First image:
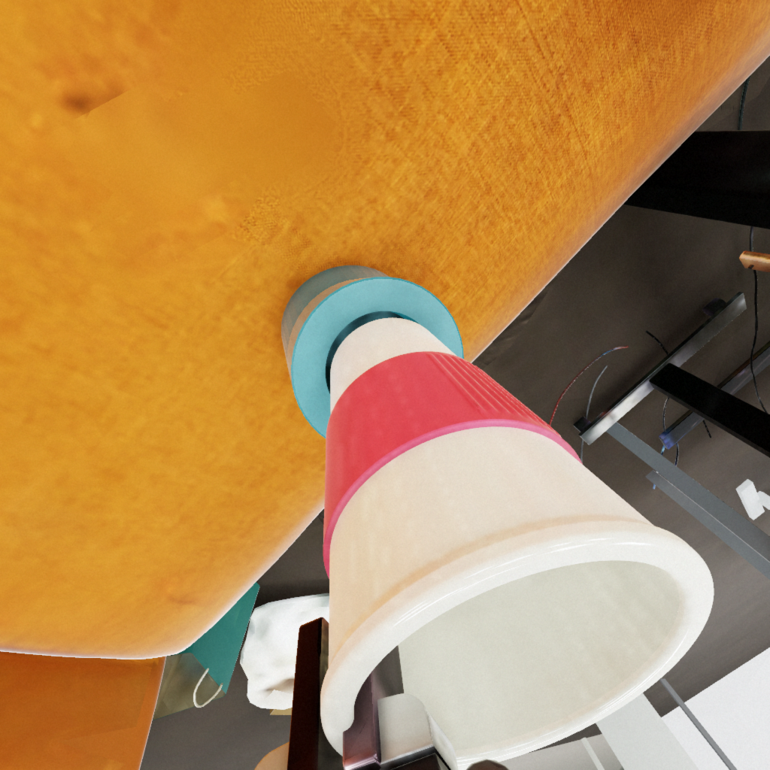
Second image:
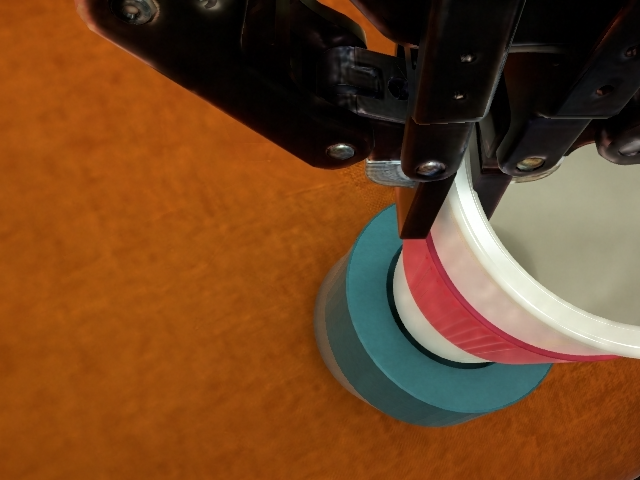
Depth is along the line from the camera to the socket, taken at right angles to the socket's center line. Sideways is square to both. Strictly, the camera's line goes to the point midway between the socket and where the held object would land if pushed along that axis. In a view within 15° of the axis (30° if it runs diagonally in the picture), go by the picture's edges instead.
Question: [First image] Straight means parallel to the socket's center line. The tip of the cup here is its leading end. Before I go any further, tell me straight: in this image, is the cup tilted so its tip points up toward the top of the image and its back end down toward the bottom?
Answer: Yes
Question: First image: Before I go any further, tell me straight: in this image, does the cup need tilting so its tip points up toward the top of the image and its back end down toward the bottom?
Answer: No
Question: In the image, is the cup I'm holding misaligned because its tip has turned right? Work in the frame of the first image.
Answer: Yes
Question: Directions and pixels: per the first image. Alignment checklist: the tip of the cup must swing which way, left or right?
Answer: left
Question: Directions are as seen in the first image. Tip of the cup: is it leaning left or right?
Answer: Right.
